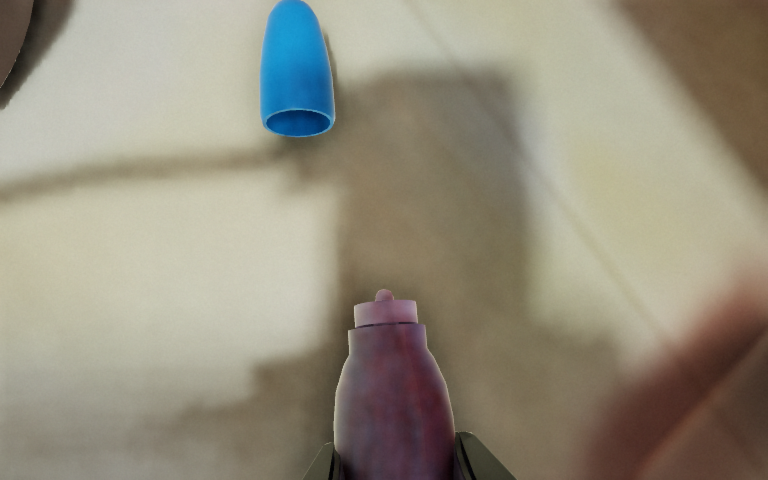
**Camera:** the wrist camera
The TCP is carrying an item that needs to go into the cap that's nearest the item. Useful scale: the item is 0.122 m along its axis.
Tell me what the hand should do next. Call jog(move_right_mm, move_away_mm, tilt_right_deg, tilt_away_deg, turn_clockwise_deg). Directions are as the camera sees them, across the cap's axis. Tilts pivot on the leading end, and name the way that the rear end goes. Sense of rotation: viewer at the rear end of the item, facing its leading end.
jog(-15.8, 3.0, 1, 6, 0)
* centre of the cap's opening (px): x=298, y=123
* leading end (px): x=383, y=289
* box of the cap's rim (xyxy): [266, 110, 330, 135]
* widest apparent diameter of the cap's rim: 64 px
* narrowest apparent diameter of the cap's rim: 26 px
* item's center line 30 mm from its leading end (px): x=395, y=445
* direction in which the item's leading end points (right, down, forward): [-0.07, -0.96, 0.26]
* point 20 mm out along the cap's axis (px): x=303, y=211
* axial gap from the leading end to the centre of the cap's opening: 38 mm
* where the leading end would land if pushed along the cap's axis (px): x=369, y=115
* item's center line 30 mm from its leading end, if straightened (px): x=395, y=441
